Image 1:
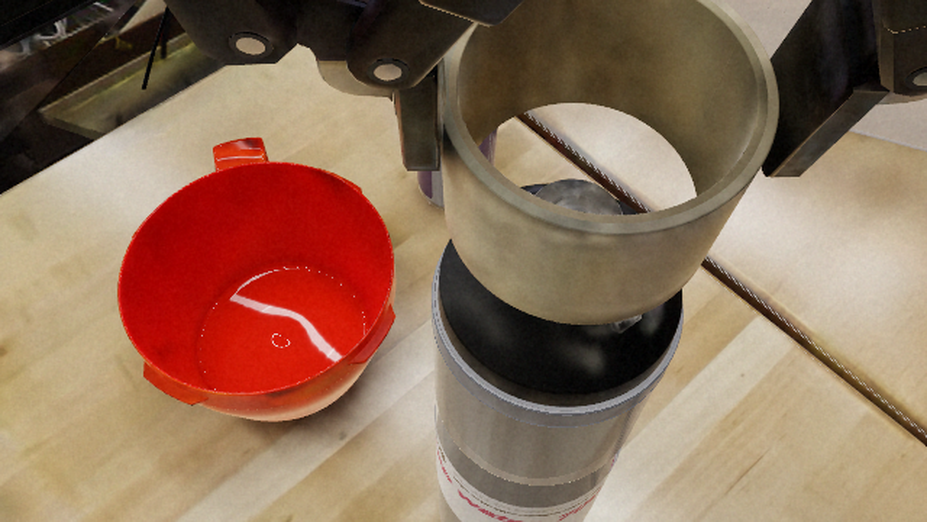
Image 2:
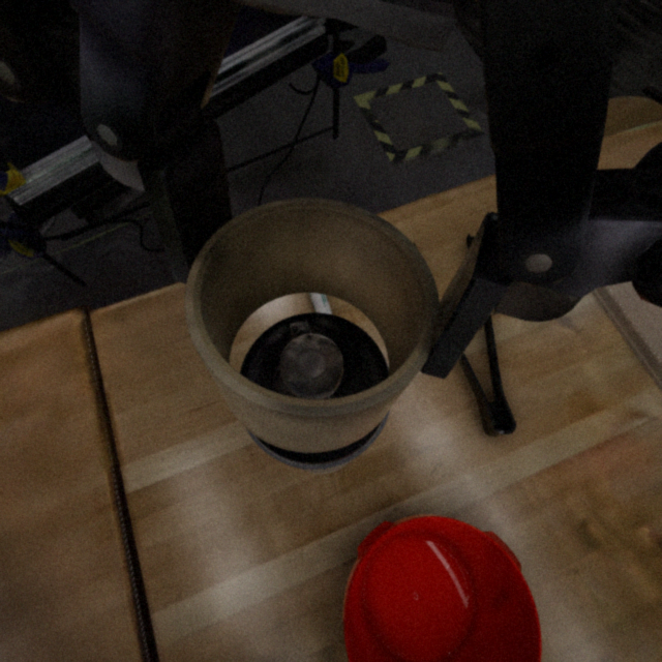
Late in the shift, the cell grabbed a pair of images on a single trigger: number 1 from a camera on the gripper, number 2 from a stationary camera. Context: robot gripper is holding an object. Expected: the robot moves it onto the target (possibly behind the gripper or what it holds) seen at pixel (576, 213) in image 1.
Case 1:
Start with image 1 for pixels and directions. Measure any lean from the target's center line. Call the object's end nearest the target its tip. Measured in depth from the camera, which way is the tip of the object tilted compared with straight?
Away from the camera
